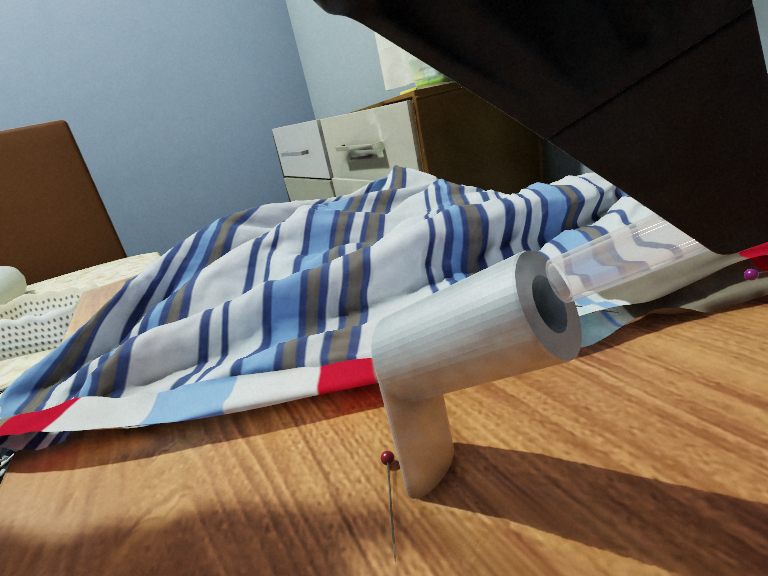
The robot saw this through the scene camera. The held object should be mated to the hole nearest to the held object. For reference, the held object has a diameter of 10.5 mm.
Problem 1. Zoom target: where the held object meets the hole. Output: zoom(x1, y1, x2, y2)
zoom(480, 160, 730, 410)
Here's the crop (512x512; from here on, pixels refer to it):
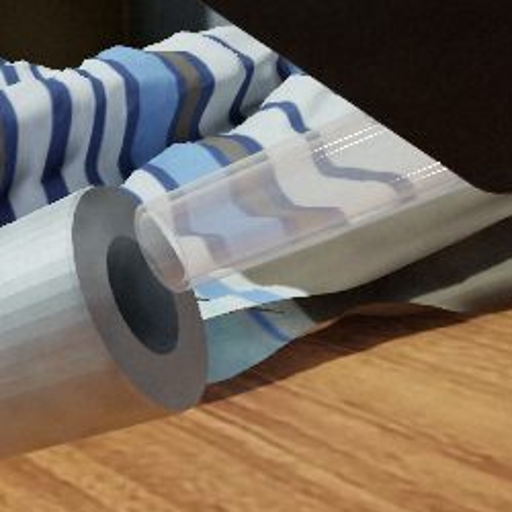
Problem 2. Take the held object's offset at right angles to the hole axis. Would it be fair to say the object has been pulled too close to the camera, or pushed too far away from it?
pushed
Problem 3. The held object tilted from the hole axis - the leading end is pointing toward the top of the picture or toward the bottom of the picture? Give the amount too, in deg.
0°
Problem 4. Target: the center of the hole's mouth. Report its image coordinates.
[143, 294]
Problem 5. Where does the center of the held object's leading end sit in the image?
[162, 247]
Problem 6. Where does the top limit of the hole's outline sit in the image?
[118, 235]
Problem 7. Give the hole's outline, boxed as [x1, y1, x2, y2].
[106, 235, 179, 355]
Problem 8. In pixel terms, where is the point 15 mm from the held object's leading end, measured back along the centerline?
[301, 191]
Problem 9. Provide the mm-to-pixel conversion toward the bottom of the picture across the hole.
9.4
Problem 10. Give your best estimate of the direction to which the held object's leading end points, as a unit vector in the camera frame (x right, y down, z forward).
[-0.65, 0.36, 0.67]
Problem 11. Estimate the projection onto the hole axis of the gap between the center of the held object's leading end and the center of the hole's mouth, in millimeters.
2
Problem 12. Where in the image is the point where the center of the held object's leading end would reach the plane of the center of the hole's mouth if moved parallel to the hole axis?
[143, 255]
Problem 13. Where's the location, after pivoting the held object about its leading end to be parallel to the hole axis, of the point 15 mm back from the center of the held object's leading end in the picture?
[301, 192]
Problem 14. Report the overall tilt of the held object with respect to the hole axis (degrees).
0
